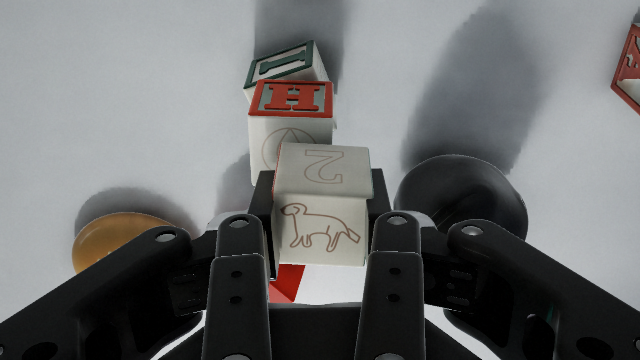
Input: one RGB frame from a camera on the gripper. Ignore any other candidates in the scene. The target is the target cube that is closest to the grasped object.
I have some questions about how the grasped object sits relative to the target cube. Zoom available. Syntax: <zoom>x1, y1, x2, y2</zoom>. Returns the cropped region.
<zoom>220, 60, 480, 320</zoom>
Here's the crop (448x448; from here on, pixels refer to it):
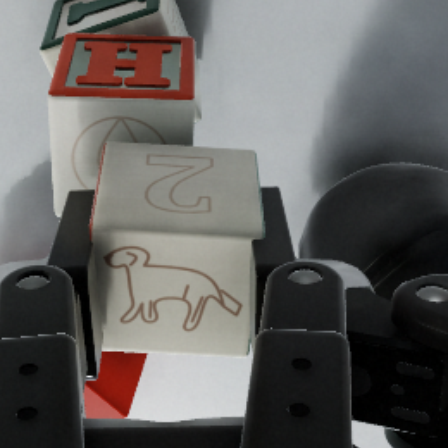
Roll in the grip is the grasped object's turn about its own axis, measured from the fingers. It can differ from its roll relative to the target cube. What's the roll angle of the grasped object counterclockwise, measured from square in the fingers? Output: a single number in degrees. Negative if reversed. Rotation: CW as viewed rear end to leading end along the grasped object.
-5.3
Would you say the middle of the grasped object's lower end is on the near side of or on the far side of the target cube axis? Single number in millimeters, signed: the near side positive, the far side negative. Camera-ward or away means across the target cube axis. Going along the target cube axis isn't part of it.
-7
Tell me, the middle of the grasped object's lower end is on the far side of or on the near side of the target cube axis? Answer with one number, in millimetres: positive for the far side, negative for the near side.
7
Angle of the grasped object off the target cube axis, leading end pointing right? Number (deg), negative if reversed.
0.2
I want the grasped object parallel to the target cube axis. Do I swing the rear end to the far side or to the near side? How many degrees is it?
1.5° to the far side
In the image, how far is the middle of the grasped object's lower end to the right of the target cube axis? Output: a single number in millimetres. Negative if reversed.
12
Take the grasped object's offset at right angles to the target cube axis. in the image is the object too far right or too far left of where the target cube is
too far right
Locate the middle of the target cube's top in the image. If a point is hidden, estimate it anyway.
(121, 161)
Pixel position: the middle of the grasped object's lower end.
(176, 204)
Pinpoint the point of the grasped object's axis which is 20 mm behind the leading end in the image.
(174, 261)
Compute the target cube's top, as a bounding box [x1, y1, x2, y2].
[45, 93, 195, 224]
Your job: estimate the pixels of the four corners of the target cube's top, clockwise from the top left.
(45, 93), (195, 97), (190, 224), (53, 220)
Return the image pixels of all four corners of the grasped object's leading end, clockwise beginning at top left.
(103, 138), (257, 147), (243, 265), (101, 257)
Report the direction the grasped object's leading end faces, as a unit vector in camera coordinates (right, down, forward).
[0.02, -0.54, 0.84]
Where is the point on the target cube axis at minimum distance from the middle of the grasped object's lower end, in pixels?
(120, 171)
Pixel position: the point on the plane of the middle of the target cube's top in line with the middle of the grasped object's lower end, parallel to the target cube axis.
(176, 194)
